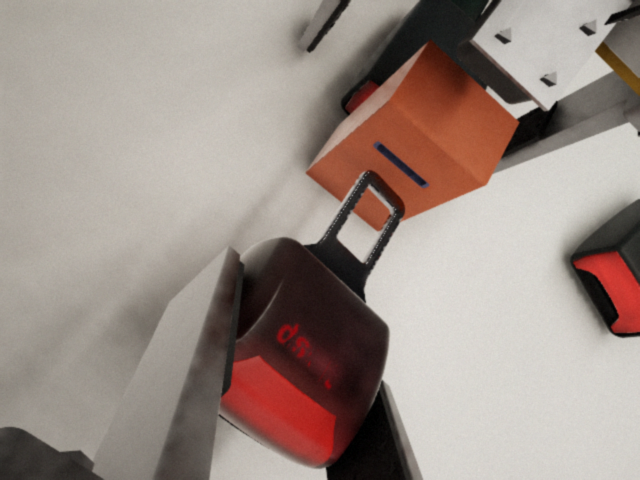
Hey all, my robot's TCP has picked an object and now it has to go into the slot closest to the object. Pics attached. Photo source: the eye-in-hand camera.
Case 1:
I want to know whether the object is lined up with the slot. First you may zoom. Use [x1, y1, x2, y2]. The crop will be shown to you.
[220, 60, 510, 350]
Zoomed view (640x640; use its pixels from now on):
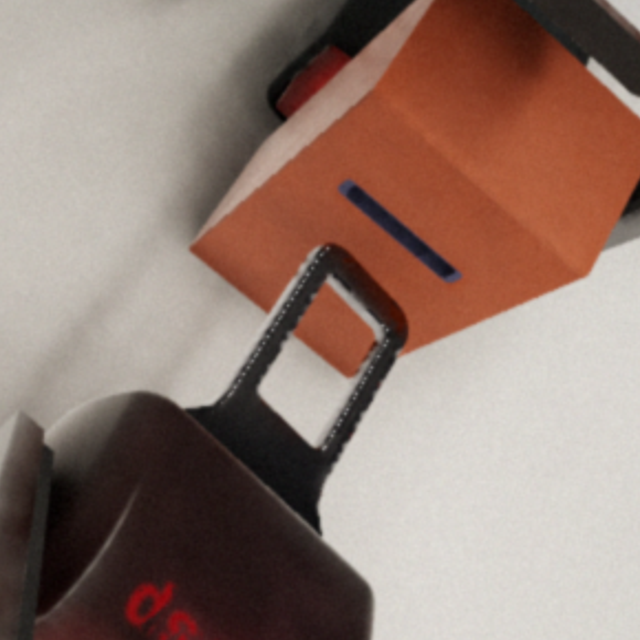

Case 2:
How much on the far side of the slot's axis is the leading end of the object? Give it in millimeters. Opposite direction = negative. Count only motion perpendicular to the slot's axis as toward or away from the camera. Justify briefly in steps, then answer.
Leading end at (369, 280), slot at (399, 232)
Gap along the axis ≈ 12.5 mm
Pushed straight in, it lands at (406, 220)
Its miss has a component of 13.9 px towards the camera
Scale that way ≈ 3.68 px/mm
Offset = 13.9 / 3.68 = 3.8 mm
=> -3.8

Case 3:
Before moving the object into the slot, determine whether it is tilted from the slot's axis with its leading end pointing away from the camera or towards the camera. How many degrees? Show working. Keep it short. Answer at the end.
If it were straight, the object would be seen about 59° from end-on
It's seen about 55° from end-on
Its back end leans 59 - 55 = 4° towards the camera, so its leading end points away from the camera
=> away, 4 deg

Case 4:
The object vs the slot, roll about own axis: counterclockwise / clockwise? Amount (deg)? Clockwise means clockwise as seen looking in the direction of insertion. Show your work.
Across its leading end, its midline runs from (329, 237) to (407, 320)
Matched to the slot, that would run from (323, 241) to (413, 318)
So it's rolled about 9° clockwise
=> clockwise, 9 deg

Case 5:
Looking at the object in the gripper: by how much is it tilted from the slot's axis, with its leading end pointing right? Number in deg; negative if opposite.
0

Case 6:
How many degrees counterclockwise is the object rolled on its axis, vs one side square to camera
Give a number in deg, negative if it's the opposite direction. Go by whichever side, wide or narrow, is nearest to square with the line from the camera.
-26

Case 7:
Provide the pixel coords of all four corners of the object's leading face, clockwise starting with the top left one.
(323, 240), (335, 235), (414, 318), (401, 322)

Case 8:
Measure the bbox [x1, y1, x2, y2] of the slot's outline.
[342, 184, 457, 278]

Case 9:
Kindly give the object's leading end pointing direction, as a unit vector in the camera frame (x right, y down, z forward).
[0.49, -0.75, 0.45]

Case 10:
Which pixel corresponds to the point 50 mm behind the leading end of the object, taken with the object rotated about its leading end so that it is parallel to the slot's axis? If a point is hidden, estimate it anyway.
(198, 555)
